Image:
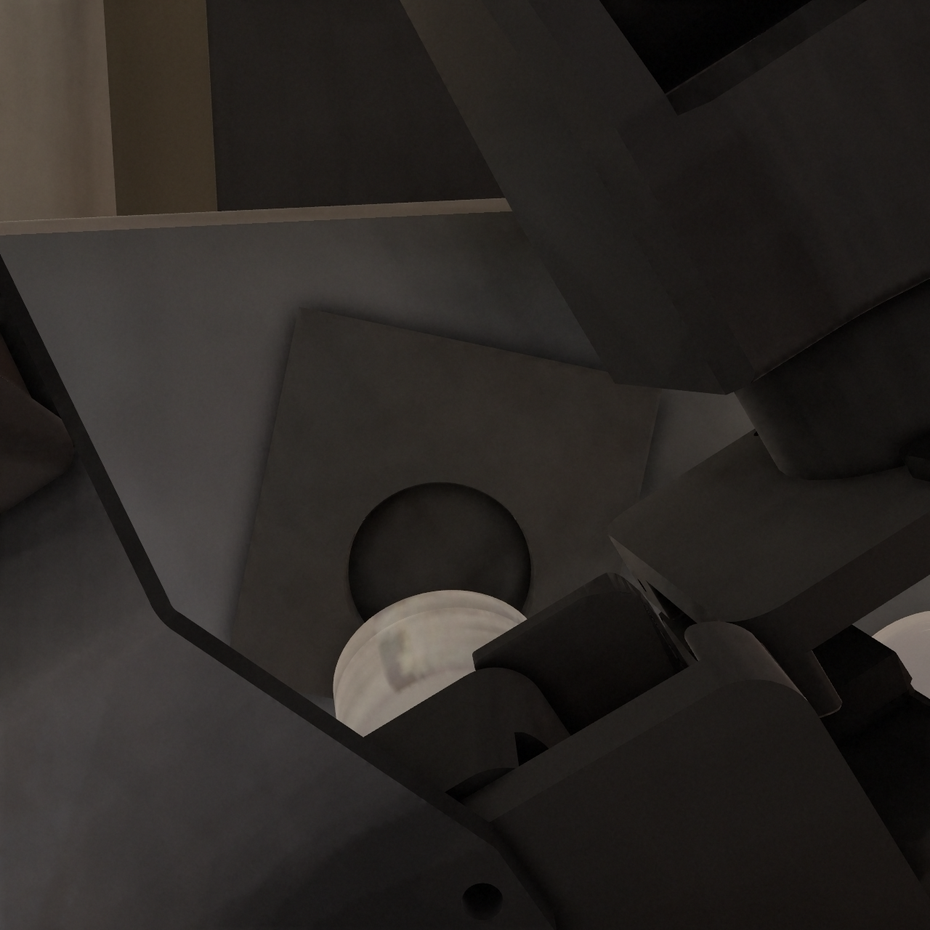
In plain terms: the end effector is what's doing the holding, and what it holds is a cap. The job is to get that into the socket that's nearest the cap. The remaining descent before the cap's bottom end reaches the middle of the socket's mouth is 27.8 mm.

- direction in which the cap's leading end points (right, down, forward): [-0.17, -0.43, 0.89]
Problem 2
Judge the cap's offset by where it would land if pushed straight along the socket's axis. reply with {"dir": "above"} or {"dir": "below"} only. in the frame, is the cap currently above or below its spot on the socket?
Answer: {"dir": "below"}
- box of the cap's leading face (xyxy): [332, 586, 544, 759]
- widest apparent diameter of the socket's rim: 193 px
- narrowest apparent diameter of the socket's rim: 190 px
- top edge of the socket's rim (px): [440, 481]
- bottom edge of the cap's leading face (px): [433, 759]
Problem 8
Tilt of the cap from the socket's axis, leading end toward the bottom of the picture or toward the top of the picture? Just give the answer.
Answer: up
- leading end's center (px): [440, 676]
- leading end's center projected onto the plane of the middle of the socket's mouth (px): [439, 647]
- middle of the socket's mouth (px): [440, 577]
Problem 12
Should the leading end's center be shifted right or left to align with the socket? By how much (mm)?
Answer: 0 mm
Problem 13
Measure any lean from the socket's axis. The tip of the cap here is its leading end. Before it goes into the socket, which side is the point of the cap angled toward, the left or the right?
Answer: It's angled toward the left.
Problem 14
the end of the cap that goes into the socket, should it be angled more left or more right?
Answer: right
